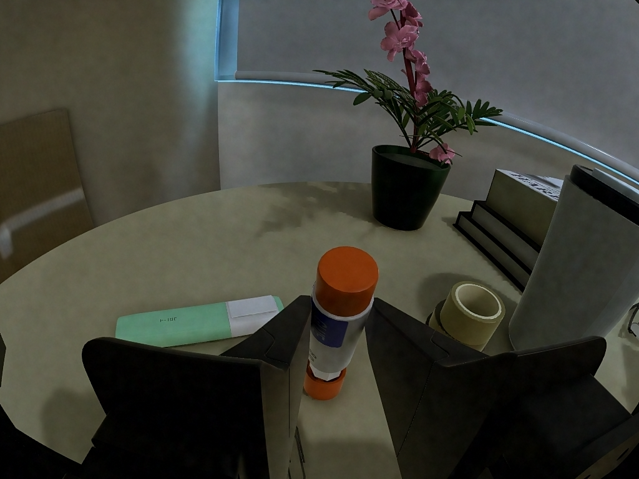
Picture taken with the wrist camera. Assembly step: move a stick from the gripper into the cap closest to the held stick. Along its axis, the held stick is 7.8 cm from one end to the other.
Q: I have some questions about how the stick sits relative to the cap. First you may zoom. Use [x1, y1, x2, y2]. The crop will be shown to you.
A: [220, 250, 400, 430]
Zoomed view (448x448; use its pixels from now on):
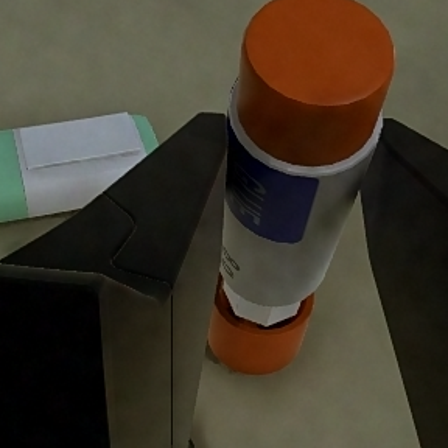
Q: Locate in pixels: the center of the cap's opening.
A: (263, 293)
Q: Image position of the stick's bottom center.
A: (265, 287)
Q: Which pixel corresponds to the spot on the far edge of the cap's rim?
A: (270, 259)
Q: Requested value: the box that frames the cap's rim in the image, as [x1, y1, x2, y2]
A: [219, 258, 306, 329]
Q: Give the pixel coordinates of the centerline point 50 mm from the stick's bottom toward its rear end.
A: (293, 165)
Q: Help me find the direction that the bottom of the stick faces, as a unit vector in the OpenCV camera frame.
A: [-0.06, 0.71, 0.70]
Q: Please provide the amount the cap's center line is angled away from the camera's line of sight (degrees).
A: 35°
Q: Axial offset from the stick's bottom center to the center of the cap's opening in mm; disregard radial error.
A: 5.0 mm
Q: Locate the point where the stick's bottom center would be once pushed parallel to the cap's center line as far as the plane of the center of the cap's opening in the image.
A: (262, 300)
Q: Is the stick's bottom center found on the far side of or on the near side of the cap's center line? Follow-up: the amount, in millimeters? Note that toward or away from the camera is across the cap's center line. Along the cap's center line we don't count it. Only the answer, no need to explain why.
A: near side, 2.0 mm
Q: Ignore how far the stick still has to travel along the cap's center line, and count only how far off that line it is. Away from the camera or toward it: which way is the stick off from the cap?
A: toward
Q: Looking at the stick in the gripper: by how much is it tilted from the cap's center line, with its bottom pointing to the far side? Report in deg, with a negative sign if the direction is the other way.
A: 13
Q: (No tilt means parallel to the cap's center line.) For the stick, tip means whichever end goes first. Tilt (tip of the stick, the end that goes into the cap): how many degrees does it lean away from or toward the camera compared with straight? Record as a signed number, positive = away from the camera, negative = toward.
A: 13°
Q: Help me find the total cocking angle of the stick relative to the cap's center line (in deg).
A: 13°
